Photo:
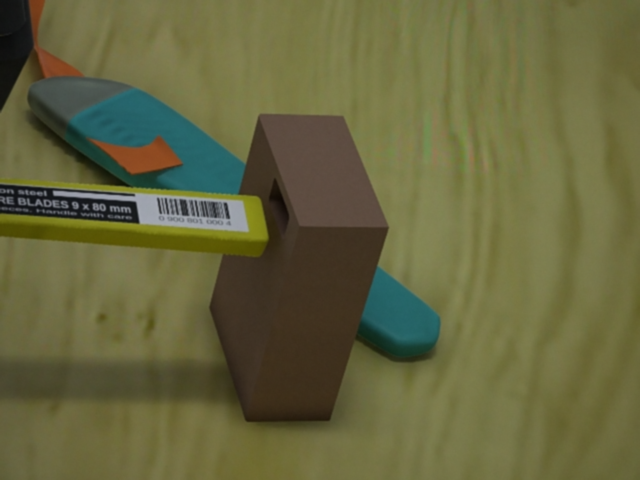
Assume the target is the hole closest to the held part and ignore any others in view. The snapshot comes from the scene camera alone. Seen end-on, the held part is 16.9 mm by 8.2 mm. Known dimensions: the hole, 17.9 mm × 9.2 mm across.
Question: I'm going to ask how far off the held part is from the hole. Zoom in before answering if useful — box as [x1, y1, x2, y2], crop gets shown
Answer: [10, 90, 320, 400]
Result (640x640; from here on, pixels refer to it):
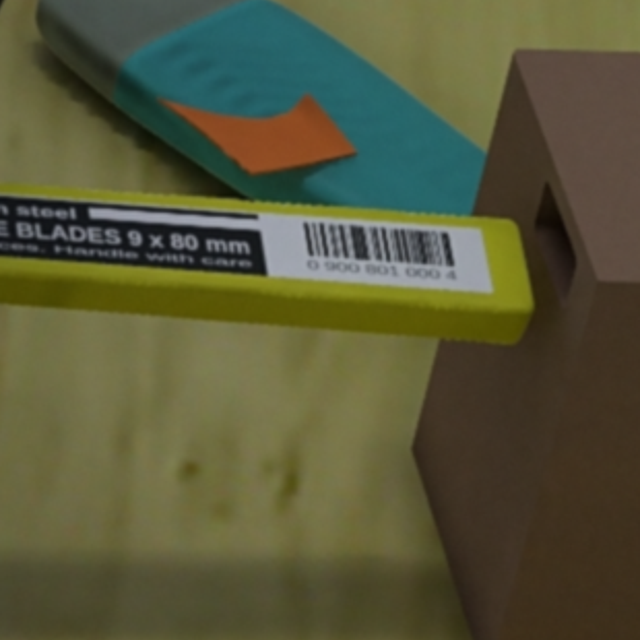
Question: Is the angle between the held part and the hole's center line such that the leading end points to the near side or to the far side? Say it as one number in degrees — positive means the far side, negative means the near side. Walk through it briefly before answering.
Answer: If it were straight, the held part would be seen about 72° from end-on
It's seen about 70° from end-on
Its back end leans 72 - 70 = 2° to the near side, so its leading end points to the far side
=> 2
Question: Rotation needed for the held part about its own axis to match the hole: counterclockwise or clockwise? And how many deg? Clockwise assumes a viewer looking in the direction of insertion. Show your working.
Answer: Across its leading end, its midline runs from (510, 234) to (529, 330)
Matched to the hole, that would run from (506, 243) to (533, 322)
So it's rolled about 11° clockwise
=> Counterclockwise, 11°
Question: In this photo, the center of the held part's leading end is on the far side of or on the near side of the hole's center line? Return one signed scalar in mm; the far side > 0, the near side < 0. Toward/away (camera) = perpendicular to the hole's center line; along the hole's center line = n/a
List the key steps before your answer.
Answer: Leading end at (519, 282), hole at (555, 244)
Gap along the axis ≈ 3.1 mm
Pushed straight in, it lands at (541, 282)
Its miss has a component of 13.5 px to the far side
Scale that way ≈ 2.27 px/mm
Offset = 13.5 / 2.27 = 5.9 mm
=> 5.9
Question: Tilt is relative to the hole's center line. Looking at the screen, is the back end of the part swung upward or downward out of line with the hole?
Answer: upward
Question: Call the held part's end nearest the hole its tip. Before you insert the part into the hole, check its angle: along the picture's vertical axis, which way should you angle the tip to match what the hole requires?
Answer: Up
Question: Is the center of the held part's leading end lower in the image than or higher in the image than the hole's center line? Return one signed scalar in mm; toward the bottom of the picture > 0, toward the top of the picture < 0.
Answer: 5.2
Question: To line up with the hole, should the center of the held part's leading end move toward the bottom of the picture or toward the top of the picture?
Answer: Up
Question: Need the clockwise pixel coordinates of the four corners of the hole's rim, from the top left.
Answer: (546, 177), (577, 260), (563, 312), (533, 229)
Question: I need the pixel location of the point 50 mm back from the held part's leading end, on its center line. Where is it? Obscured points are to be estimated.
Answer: (169, 255)
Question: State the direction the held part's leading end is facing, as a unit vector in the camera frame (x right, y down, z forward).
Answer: [0.93, 0.07, 0.36]
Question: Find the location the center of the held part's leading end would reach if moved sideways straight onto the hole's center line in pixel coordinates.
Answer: (533, 244)
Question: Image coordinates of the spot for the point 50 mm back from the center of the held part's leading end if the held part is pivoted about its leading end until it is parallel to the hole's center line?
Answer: (165, 278)
